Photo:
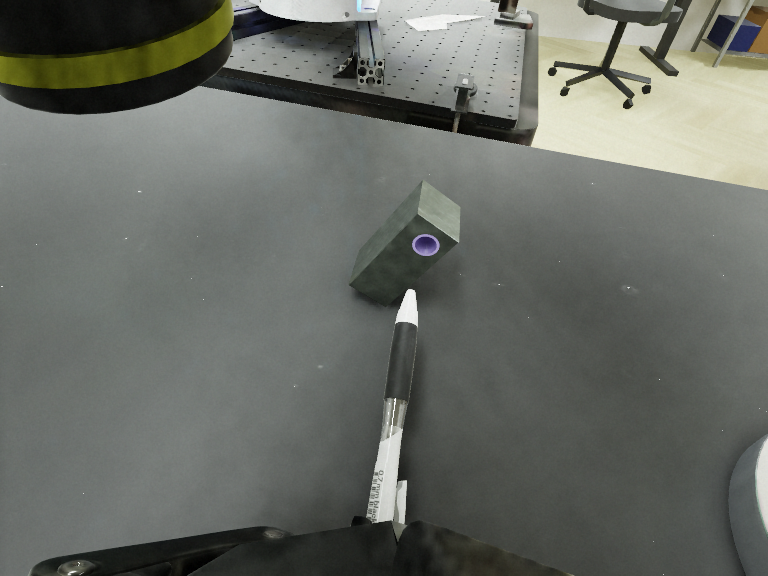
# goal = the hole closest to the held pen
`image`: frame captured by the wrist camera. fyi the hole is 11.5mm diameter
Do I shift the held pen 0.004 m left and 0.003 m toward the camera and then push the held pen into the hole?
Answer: Not yet. That move goes the wrong way. Swing the held pen's rear end 17.3° toward the camera, pivoting on its leading end. Move the held pen 0.004 m right and 0.003 m toward the camera. Then guide it straight in.
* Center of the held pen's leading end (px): (411, 291)
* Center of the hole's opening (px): (425, 245)
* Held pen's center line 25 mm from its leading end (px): (404, 339)
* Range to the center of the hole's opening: 23.2 cm
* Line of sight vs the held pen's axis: 61.3°
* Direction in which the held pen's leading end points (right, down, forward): [0.15, -0.87, 0.48]
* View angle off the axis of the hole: 37.7°
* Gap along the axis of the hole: 0.033 m
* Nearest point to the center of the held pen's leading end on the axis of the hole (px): (420, 288)
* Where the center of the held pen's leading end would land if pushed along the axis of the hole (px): (417, 248)
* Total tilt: 17.3°
